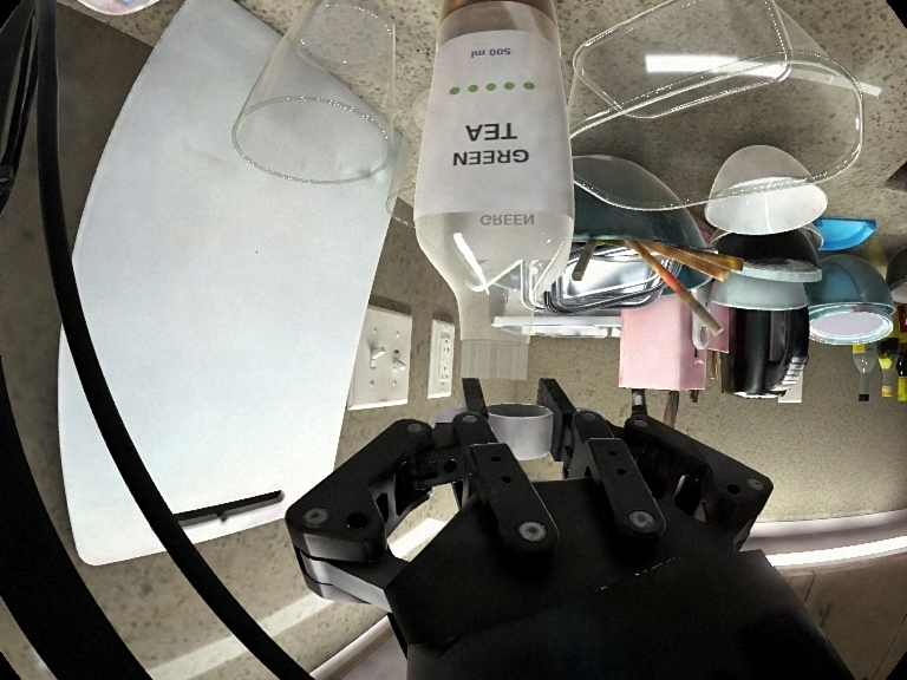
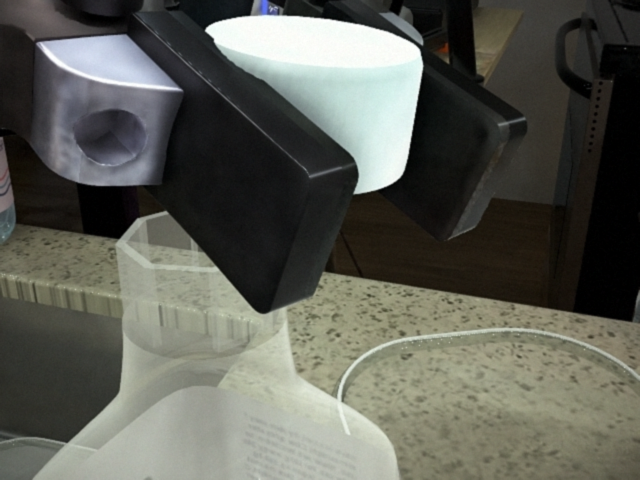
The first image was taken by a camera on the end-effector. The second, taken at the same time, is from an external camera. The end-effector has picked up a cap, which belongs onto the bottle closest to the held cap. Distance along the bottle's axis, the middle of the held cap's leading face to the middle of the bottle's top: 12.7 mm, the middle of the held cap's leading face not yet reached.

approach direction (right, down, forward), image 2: [-0.01, 0.90, 0.43]
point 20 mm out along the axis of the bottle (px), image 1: (489, 430)
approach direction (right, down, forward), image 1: [0.06, -1.00, 0.06]
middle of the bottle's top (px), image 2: (200, 235)
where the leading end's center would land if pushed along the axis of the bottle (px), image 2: (302, 232)
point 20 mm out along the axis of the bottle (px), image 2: (192, 105)
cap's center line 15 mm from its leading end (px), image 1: (514, 445)
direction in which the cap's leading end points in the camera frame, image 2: [-0.10, 0.88, 0.46]
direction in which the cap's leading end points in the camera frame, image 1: [0.03, -1.00, -0.02]
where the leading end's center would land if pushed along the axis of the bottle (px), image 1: (518, 378)
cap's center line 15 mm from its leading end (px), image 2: (312, 50)
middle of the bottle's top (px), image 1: (492, 378)
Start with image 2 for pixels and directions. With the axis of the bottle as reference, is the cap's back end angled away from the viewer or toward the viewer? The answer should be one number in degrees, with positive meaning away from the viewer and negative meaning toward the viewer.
-3
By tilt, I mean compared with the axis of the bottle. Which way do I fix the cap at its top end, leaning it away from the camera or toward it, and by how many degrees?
Away from the camera, 3°
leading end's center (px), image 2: (302, 153)
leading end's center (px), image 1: (516, 410)
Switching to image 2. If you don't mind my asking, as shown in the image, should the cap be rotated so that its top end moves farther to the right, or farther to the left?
Its top end should move 5° farther to the left.
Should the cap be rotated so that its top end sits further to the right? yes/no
no
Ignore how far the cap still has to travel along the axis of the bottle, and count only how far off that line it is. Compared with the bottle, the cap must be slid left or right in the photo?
Left
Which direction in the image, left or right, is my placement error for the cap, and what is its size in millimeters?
Right, 15 mm
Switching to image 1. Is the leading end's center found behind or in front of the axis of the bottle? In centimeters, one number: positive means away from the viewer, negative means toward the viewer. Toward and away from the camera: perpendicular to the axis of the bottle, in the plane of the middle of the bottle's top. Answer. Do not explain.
1.2
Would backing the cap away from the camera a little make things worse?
Yes
